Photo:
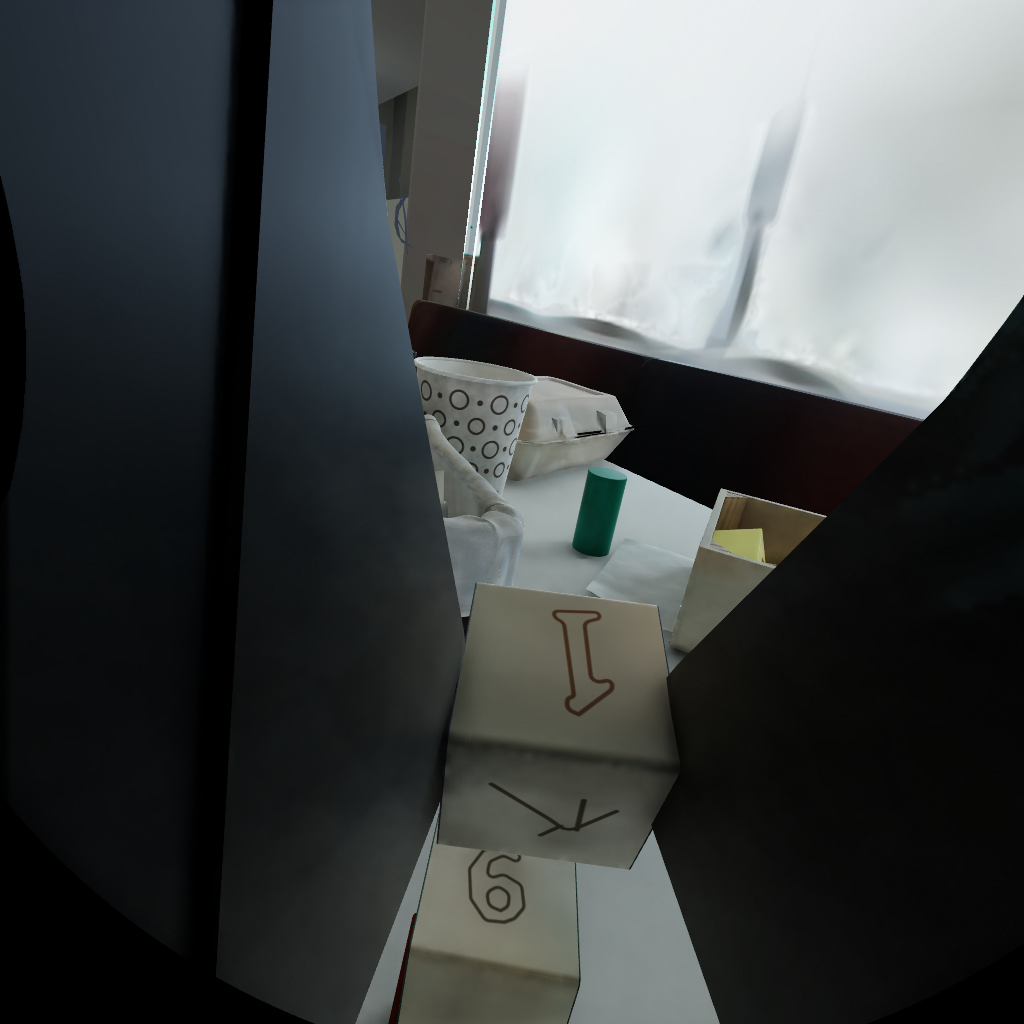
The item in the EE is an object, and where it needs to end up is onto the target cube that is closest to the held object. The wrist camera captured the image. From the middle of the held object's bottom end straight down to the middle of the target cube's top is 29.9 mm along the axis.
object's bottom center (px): [536, 770]
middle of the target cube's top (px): [501, 886]
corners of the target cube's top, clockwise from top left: [438, 809], [576, 834], [582, 984], [406, 951]
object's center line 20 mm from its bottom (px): [551, 702]
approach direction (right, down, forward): [-0.16, 0.92, 0.35]
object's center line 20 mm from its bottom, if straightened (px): [558, 677]
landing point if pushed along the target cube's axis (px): [509, 888]
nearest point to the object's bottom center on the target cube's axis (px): [528, 768]
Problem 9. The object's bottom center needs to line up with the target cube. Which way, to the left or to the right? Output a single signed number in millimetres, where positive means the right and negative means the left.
-1.6
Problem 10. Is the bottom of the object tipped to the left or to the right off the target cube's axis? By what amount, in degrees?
1° right
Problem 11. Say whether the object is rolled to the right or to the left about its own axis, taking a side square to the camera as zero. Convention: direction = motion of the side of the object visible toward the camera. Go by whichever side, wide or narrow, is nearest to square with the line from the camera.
right
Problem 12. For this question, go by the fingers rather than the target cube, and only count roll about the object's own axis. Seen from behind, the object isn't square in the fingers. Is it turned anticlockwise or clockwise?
anticlockwise
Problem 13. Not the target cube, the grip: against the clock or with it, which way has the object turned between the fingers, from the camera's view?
against
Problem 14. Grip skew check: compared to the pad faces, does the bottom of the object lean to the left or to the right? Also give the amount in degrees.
0°
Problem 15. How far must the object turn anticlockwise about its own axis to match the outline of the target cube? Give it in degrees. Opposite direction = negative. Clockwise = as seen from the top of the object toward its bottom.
-1
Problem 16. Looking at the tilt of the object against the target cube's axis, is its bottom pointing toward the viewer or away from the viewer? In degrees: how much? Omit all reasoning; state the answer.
17° away
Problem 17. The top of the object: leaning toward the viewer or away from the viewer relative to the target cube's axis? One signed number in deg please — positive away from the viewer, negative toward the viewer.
-17
